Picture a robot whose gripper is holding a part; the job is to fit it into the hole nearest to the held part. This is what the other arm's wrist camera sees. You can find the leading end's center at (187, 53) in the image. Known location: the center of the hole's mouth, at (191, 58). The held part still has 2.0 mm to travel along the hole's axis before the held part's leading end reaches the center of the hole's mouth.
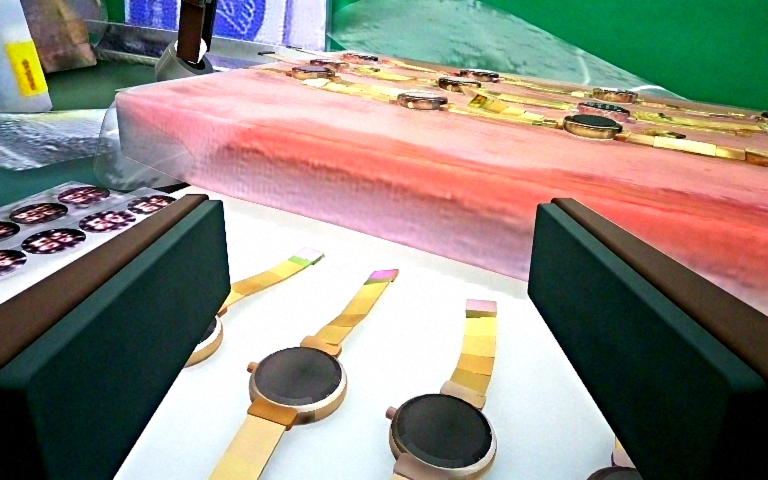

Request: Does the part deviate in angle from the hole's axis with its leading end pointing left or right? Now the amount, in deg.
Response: left, 1 deg
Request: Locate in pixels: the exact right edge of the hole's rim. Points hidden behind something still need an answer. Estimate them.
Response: (204, 68)
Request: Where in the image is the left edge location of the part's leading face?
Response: (175, 43)
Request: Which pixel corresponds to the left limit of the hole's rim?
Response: (178, 49)
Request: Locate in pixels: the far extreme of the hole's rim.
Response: (195, 53)
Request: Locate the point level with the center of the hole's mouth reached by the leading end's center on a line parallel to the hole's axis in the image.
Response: (186, 54)
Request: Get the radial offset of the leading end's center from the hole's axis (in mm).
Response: 6.8 mm
